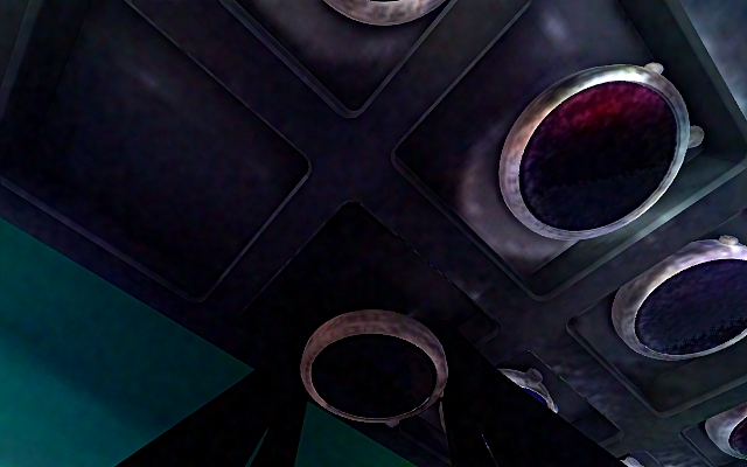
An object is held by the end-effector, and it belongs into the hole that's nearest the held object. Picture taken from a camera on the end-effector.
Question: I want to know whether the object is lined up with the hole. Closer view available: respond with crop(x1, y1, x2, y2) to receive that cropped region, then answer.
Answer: crop(160, 7, 620, 467)
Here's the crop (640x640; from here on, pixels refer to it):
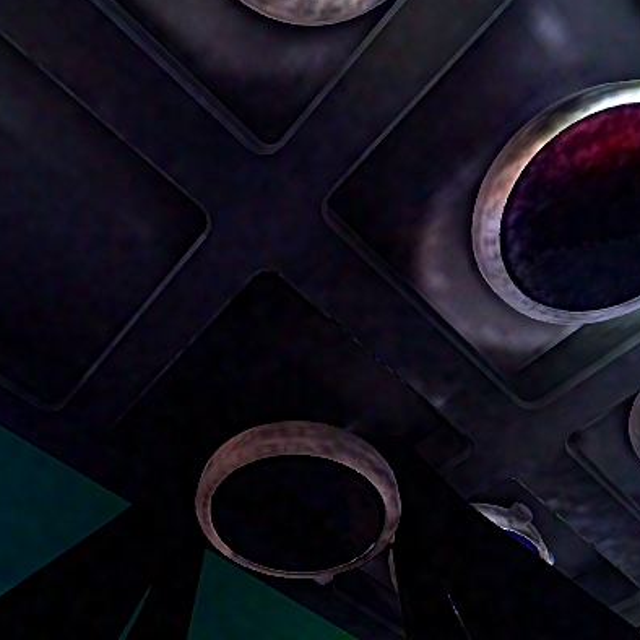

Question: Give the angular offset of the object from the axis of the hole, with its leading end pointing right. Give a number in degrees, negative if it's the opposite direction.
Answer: 0

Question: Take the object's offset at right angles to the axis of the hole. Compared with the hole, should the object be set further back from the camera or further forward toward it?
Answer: Further forward

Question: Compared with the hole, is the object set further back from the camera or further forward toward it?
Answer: Further back

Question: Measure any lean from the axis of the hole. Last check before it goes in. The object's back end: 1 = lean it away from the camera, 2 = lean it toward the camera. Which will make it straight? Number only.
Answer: 2
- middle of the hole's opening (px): (285, 445)
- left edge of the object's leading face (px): (203, 484)
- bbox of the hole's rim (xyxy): [96, 261, 480, 569]
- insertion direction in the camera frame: [0.03, -0.43, 0.90]

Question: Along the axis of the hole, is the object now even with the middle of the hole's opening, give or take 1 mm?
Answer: no
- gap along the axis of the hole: 4.0 mm
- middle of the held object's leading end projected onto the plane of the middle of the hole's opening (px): (298, 476)
